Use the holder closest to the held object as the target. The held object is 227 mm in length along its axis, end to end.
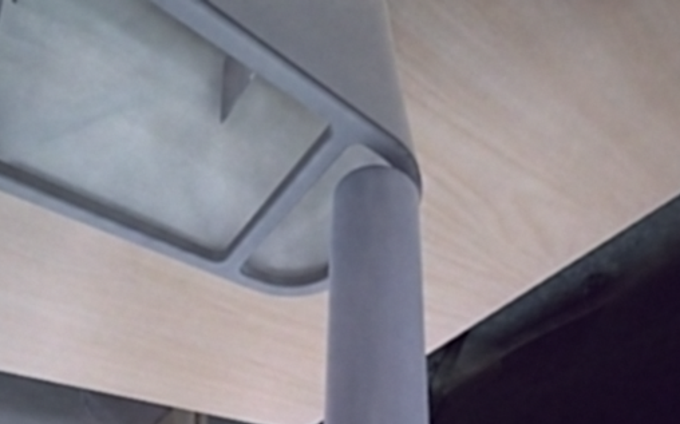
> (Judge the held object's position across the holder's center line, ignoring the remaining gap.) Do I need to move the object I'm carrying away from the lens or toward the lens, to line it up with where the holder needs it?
I need to move it away from the lens.

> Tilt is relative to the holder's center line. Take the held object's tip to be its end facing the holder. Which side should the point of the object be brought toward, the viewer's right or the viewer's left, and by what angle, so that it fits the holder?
The viewer's left, 5°

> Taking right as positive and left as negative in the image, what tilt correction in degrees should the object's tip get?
-5°

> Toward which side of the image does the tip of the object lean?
Right

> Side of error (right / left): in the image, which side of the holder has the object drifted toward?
Right

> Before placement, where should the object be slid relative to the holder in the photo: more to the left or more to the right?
It should be slid more to the left.

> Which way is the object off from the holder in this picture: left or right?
right
